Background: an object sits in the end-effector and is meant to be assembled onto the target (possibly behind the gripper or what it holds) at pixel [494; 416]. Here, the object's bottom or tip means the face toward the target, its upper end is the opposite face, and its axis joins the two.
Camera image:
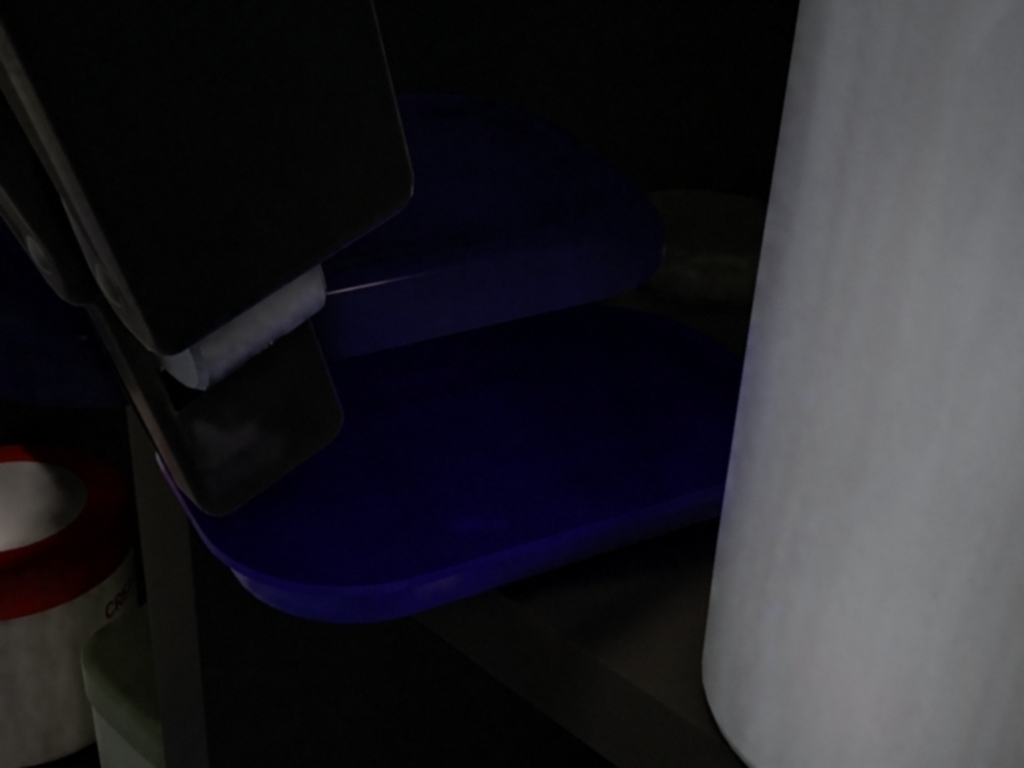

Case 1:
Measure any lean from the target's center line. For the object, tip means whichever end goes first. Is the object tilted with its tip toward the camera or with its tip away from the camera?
It's tilted 6° with its tip away from the camera.
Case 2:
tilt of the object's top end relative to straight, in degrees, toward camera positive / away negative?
+6°
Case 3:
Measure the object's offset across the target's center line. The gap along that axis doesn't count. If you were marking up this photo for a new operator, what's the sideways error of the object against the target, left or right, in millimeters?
Left, 31 mm
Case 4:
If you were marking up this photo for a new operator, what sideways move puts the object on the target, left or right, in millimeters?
Right, 31 mm
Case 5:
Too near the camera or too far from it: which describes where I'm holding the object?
Too near the camera.
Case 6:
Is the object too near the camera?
Yes
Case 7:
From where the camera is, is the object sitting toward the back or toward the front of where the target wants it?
front
